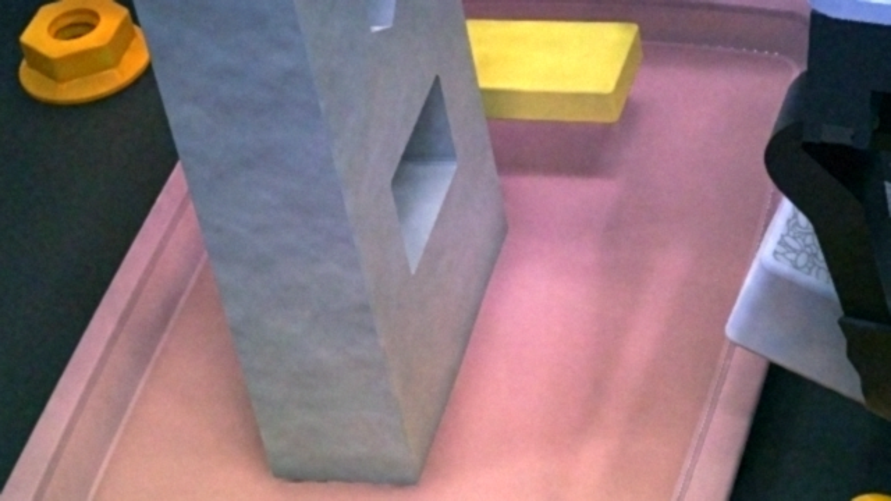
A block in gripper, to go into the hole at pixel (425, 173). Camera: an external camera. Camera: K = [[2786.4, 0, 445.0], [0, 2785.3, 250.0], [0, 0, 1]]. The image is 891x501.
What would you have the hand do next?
Tilt the block's rear end 23.1° up in the image and 13.7° closer to the camera, pivoting on its leading end. Shift the block 12 mm up in the image and 15 mm farther from the camera. Then push it straight in.
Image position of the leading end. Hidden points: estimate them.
[763, 241]
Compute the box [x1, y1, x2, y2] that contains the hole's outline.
[390, 71, 458, 278]
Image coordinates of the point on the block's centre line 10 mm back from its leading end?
[811, 263]
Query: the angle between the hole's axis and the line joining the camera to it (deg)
71.9
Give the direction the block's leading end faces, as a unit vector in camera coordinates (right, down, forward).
[-0.91, -0.41, 0.06]
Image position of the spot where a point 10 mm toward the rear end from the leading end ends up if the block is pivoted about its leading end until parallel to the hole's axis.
[815, 242]
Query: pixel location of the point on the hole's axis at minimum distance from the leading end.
[779, 180]
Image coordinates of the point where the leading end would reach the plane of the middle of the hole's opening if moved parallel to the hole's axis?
[400, 231]
